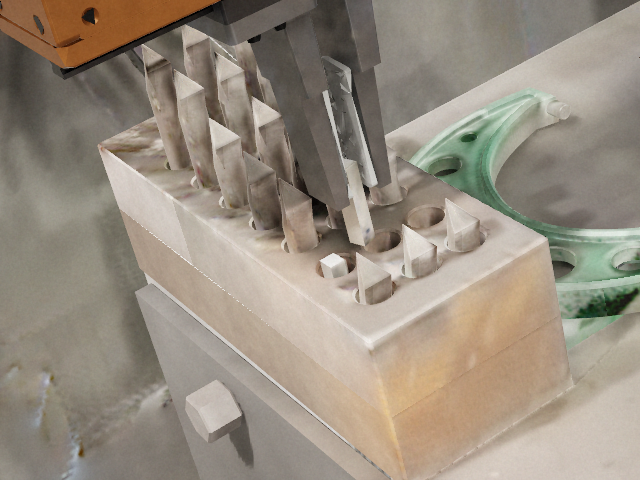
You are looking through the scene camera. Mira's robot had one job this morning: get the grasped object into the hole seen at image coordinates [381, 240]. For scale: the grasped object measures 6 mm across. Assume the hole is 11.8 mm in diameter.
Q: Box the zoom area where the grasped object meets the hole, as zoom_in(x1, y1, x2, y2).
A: zoom_in(280, 150, 430, 300)
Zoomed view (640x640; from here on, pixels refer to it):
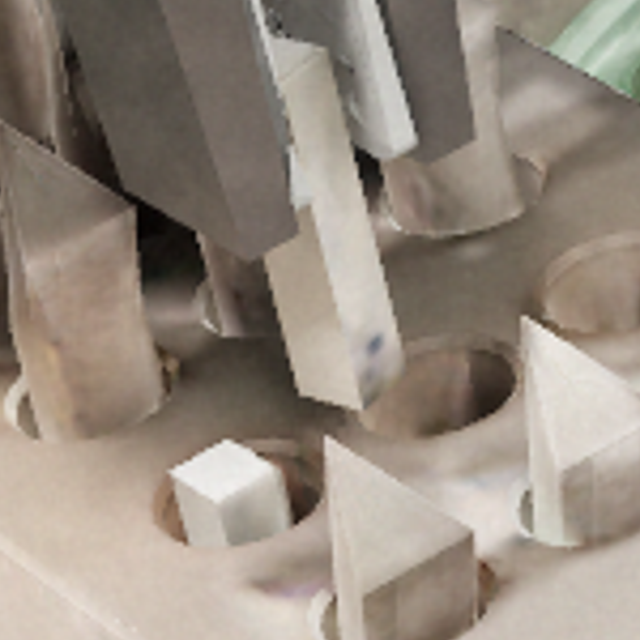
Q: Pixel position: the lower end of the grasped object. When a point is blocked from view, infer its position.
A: (357,380)
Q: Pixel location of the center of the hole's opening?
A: (434,385)
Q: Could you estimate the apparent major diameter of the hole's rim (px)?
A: 167
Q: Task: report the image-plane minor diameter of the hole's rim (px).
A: 88
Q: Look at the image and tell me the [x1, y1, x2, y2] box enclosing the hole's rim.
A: [353, 339, 515, 433]
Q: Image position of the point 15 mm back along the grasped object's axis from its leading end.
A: (311,199)
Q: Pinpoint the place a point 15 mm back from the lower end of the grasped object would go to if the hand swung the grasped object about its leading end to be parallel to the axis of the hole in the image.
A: (313,202)
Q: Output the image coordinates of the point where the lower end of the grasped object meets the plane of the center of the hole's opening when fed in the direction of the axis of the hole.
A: (369,426)
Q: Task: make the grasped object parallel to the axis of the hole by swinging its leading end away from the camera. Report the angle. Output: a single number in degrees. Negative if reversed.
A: 1
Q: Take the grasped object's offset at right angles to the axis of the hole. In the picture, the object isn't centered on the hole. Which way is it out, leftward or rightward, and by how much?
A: Leftward, 5.2 mm
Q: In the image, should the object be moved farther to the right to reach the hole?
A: Yes
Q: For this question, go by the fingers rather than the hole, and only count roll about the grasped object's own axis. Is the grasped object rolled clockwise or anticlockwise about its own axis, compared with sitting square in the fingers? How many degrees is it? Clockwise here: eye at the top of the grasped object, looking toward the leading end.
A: 16 deg anticlockwise
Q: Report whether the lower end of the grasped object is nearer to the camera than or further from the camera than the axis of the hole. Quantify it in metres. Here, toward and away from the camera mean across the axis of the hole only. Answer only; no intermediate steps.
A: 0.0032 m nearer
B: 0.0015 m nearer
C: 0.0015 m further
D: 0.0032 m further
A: A
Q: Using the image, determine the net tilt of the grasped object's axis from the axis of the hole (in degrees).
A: 1
